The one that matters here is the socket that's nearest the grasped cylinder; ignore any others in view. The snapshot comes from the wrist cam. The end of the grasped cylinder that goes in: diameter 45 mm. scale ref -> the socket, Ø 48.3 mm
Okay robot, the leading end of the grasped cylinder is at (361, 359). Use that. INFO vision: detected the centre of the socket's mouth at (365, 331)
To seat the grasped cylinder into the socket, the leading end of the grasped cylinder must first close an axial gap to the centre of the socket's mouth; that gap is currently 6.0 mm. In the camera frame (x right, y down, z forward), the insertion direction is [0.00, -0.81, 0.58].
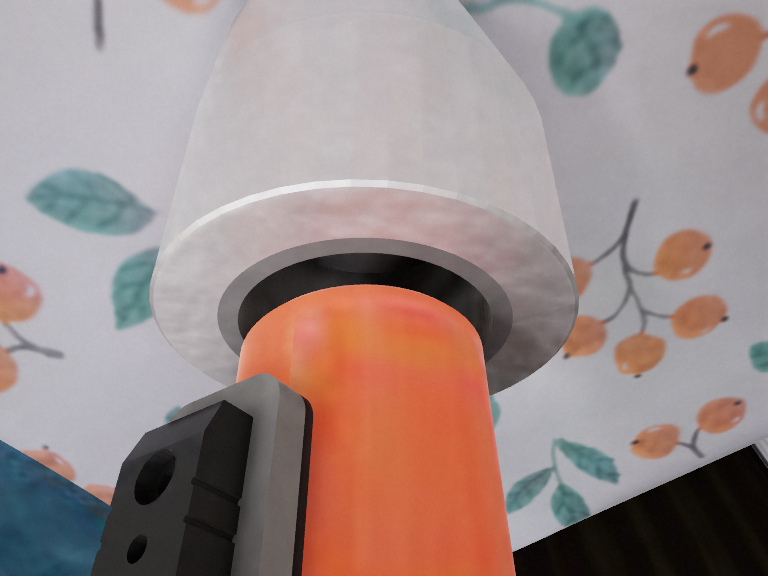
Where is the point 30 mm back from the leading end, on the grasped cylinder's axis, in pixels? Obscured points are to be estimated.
(360, 520)
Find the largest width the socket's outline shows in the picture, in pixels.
255 px
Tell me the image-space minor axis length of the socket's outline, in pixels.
135 px
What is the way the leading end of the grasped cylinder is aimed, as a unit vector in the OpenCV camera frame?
[-0.02, -0.75, 0.66]
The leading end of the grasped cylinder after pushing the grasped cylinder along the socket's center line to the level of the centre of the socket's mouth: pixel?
(362, 332)
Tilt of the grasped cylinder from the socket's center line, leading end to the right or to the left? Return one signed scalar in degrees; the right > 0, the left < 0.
-1
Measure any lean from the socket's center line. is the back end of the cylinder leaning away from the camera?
no
